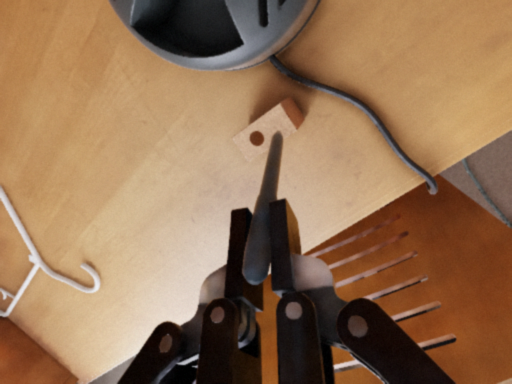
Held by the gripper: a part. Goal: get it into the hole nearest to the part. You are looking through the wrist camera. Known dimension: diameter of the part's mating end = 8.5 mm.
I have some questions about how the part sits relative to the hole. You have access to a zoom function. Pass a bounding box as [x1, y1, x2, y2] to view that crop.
[230, 60, 350, 180]
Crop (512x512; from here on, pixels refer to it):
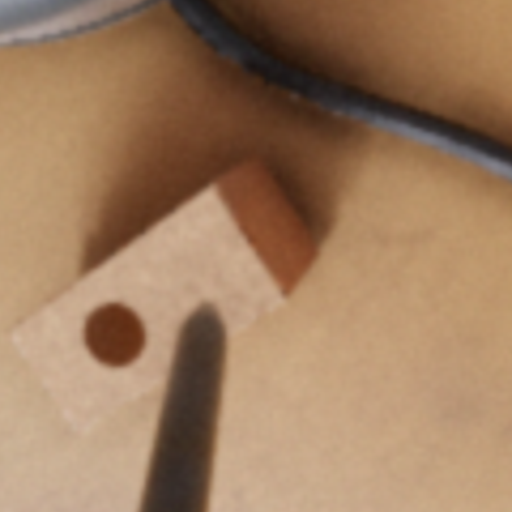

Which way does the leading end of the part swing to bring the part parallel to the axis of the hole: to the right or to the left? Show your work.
Leading end at (208, 305)
50 mm back along its center line: (186, 431)
If it were straight, that would be at (131, 385)
The difference has a component of 53.7 px to the right
At about 7.03 px/mm, that's 53.7 / 7.03 = 7.6 mm
Its rear end leans asin(7.6 / 50) = 9° that way, so its leading end points to the left
Answer: Right

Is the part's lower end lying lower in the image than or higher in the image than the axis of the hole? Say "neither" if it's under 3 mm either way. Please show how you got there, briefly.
Leading end at (208, 305), hole at (114, 335)
Gap along the axis ≈ 8.9 mm
Pushed straight in, it lands at (218, 294)
Its miss has a component of 47.6 px toward the top of the picture
Scale that way ≈ 5.41 px/mm
Offset = 47.6 / 5.41 = 8.8 mm
Answer: Higher

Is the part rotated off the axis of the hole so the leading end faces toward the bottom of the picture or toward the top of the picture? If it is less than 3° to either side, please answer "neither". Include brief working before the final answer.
Leading end at (208, 305)
50 mm back along its center line: (186, 431)
If it were straight, that would be at (131, 385)
The difference has a component of 42.5 px toward the bottom of the picture
At about 6.93 px/mm, that's 42.5 / 6.93 = 6.1 mm
Its rear end leans asin(6.1 / 50) = 7° that way, so its leading end points toward the top of the picture
Answer: Up

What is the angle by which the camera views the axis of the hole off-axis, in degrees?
21°

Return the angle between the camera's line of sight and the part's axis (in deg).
20°

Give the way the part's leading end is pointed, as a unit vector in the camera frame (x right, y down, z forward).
[0.13, -0.53, 0.84]

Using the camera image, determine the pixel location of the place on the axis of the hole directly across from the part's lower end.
(100, 347)
